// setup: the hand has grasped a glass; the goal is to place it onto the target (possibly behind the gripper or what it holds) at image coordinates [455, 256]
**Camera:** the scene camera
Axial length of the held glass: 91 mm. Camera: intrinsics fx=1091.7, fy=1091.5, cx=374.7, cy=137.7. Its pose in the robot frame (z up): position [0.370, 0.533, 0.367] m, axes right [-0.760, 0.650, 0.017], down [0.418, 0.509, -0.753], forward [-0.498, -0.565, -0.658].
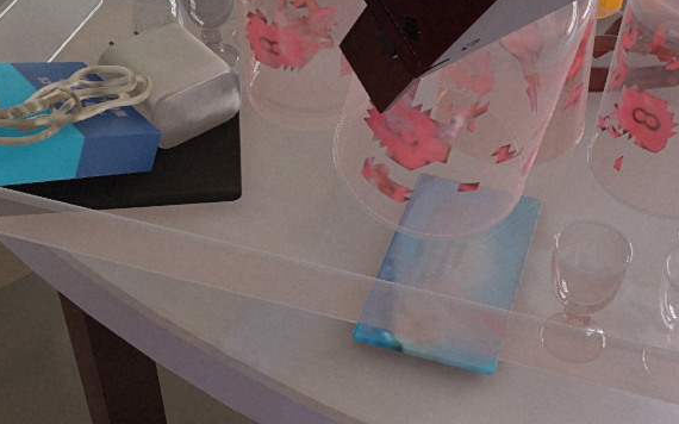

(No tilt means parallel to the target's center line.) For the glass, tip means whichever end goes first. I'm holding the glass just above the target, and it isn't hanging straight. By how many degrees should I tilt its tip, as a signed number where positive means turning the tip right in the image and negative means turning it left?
10°

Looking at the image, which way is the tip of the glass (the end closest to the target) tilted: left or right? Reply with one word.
left

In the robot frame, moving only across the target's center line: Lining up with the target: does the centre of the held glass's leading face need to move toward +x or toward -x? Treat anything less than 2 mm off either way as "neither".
-x

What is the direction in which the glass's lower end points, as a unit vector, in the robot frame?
[-0.02, -0.25, -0.97]

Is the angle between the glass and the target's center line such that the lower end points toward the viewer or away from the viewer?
Away

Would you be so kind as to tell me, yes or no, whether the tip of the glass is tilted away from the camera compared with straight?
Yes

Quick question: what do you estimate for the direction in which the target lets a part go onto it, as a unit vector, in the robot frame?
[0.00, 0.00, -1.00]

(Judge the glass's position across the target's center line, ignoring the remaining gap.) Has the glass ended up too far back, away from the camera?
No

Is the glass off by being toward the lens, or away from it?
Toward the lens, 11 mm.
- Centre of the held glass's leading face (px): [429, 157]
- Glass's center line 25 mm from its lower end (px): [445, 112]
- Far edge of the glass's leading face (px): [439, 83]
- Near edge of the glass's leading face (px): [418, 239]
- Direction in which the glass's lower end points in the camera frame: [-0.17, 0.59, 0.79]
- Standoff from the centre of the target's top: 61 mm
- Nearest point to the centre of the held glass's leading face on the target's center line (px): [466, 138]
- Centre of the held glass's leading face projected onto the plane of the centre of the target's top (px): [421, 275]
